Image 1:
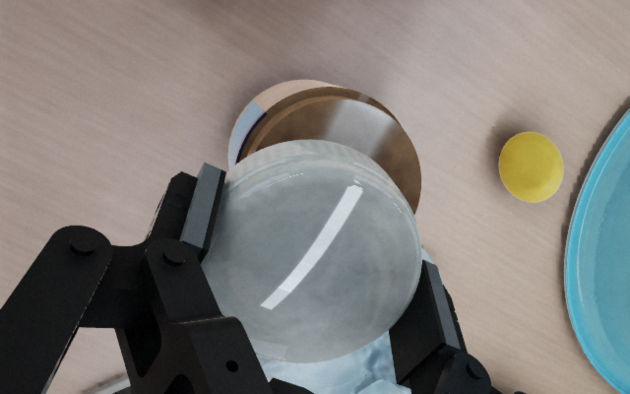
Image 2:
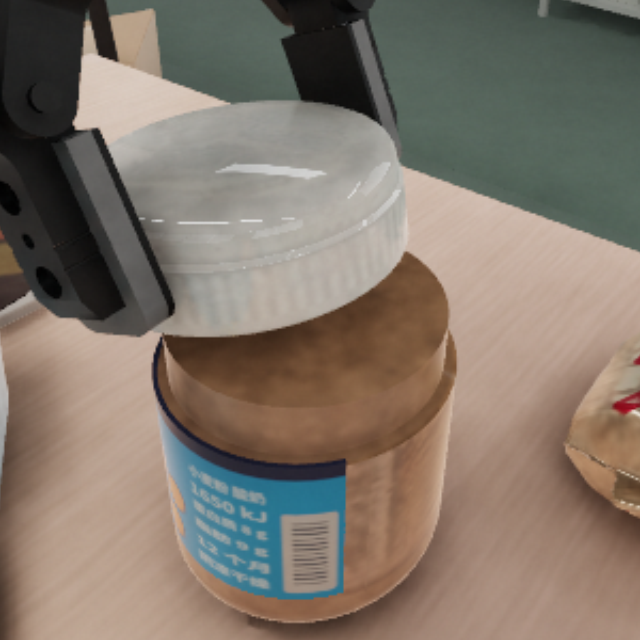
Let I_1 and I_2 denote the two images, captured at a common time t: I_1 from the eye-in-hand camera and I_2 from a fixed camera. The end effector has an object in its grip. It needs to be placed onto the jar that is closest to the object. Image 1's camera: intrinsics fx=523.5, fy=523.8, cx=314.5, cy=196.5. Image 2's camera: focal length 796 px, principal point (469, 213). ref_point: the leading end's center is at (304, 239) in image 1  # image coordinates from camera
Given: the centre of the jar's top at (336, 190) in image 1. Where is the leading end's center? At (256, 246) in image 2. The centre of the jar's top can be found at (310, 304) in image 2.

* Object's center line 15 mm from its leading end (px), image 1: (310, 262)
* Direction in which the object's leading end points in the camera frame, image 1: [-0.13, -0.40, 0.91]
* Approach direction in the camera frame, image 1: [-0.20, -0.26, 0.94]
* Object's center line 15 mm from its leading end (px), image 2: (245, 187)
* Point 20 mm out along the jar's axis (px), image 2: (309, 229)
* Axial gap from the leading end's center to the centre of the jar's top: 0.57 cm
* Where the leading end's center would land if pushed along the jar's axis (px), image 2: (257, 266)
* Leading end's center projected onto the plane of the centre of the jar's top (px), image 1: (301, 233)
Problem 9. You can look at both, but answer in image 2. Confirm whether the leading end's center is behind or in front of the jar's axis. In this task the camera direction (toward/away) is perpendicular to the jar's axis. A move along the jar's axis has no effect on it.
Behind
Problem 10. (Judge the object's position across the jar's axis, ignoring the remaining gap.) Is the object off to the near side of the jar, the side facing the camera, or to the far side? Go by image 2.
far
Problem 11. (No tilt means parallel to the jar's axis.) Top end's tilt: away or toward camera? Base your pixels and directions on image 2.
away
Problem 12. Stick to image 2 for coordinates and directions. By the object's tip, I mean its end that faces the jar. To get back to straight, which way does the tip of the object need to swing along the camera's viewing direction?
Away from the camera
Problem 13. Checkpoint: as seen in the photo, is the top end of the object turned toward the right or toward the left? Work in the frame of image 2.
left
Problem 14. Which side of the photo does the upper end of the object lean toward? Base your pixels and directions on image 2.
The left.
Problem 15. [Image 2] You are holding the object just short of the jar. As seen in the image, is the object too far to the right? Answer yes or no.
No
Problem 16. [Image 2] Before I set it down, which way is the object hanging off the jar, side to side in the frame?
Left
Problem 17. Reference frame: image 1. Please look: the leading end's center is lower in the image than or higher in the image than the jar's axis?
Lower
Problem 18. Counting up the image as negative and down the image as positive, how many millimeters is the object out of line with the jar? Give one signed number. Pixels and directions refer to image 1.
+14.7 mm
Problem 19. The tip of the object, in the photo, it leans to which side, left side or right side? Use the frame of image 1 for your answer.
right
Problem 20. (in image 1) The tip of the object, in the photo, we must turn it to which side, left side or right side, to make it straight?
left
